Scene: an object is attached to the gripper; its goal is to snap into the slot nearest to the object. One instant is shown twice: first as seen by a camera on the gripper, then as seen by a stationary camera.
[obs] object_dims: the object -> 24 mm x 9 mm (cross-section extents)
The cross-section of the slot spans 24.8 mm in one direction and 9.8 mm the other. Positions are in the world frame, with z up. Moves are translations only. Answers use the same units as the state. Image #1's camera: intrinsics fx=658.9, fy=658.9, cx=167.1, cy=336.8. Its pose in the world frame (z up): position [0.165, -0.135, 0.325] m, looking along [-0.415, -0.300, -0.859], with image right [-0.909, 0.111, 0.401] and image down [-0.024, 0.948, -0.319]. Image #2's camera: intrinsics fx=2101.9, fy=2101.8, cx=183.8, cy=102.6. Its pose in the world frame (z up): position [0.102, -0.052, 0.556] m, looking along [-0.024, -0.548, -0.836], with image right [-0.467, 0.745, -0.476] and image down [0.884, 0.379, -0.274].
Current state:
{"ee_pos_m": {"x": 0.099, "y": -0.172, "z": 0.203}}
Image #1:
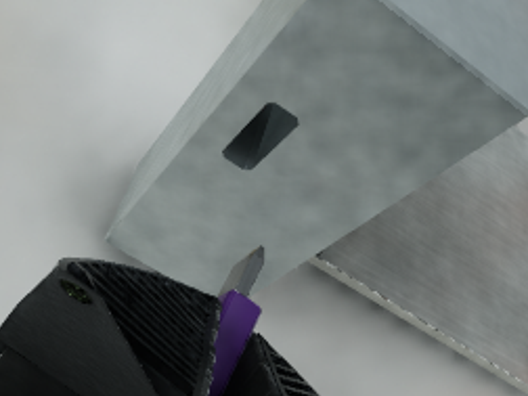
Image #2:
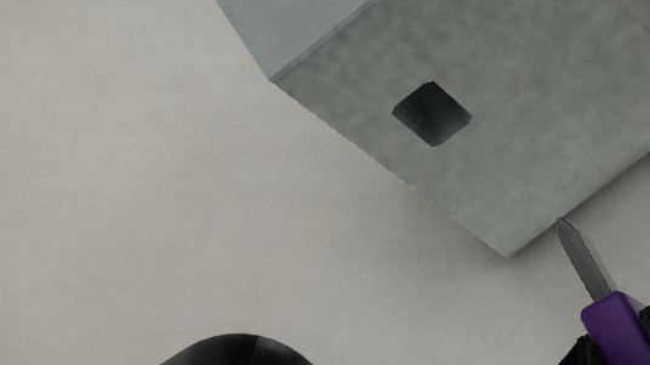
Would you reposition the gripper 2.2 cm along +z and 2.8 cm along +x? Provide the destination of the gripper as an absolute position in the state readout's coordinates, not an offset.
{"x": 0.127, "y": -0.172, "z": 0.225}
